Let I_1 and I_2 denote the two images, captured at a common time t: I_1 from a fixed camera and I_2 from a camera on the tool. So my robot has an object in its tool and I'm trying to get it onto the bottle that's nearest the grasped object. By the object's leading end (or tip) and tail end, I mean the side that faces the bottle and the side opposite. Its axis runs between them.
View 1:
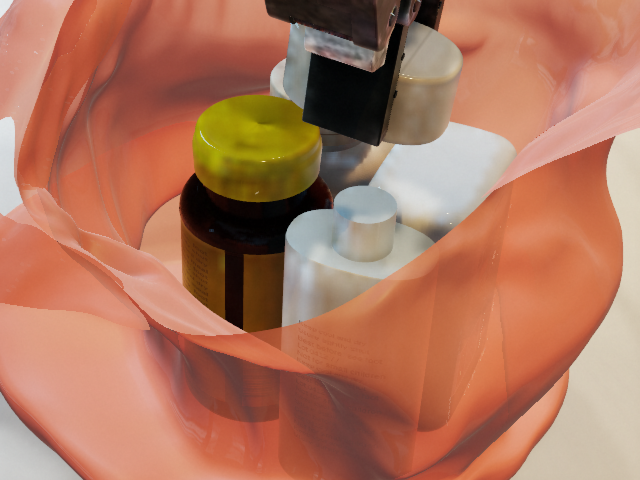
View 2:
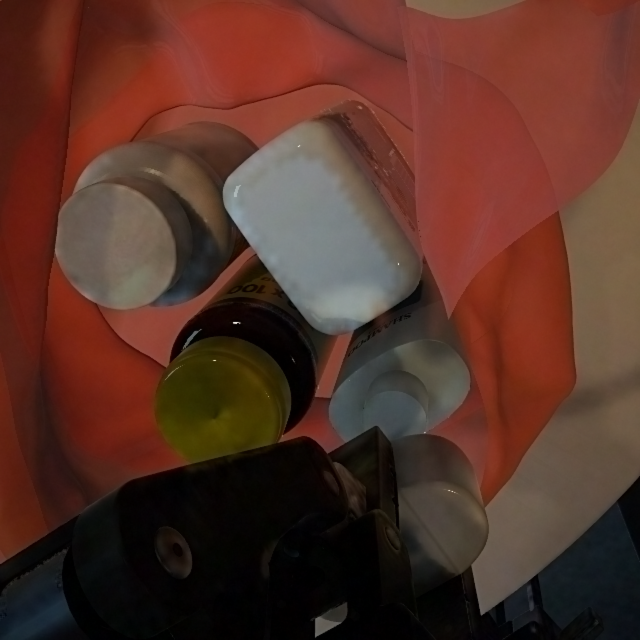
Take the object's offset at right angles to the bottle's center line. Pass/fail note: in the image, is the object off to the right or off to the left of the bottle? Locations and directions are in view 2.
Off to the right

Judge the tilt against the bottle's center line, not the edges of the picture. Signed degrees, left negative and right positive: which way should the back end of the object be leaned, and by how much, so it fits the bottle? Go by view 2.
-7°

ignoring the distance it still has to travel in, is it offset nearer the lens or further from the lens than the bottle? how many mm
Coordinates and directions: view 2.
further from the lens, 3.1 mm

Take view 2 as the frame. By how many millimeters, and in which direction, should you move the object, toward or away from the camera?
3.1 mm toward the camera

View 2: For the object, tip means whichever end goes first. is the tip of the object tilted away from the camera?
yes

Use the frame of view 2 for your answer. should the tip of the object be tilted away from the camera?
no
